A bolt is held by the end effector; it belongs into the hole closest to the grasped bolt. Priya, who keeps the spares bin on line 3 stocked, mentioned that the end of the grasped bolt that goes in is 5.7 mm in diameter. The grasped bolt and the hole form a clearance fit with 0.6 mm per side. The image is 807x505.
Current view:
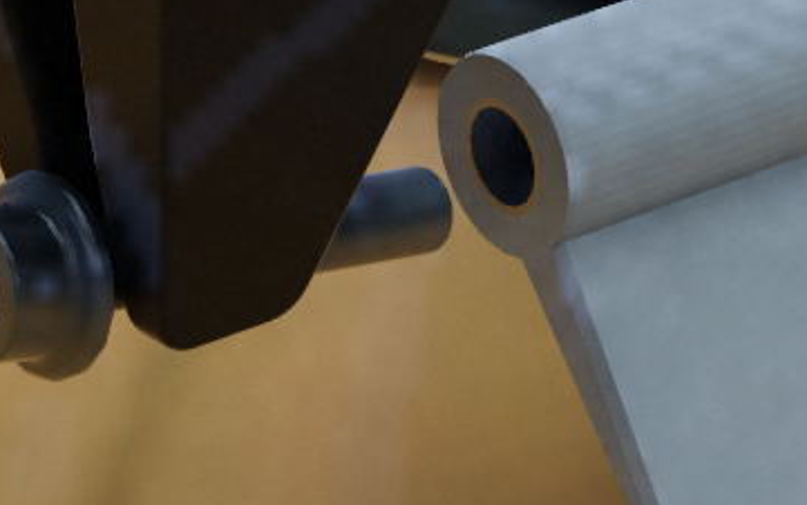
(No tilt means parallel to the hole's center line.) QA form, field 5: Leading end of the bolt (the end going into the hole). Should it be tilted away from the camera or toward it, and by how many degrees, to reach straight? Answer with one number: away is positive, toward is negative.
-6°
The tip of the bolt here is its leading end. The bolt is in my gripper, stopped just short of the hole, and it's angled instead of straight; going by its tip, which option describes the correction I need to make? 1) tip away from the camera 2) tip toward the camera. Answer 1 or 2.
2
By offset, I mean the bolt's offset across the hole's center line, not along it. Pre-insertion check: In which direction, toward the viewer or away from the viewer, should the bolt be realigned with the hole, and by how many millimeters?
Away from the viewer, 1.8 mm
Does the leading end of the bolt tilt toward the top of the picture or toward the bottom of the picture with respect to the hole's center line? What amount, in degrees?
Down, 7°
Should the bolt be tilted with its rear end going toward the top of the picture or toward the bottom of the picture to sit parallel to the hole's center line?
Down
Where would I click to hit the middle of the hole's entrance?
(502, 156)
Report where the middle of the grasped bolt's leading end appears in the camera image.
(427, 208)
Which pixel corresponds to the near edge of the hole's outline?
(529, 147)
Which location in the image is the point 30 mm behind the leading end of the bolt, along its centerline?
(54, 274)
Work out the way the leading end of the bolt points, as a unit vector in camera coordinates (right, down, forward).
[0.77, -0.14, 0.63]
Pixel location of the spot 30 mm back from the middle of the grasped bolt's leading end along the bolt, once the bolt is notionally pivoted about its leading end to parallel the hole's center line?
(46, 343)
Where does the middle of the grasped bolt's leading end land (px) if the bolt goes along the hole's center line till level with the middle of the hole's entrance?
(525, 174)
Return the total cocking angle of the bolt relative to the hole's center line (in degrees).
10°
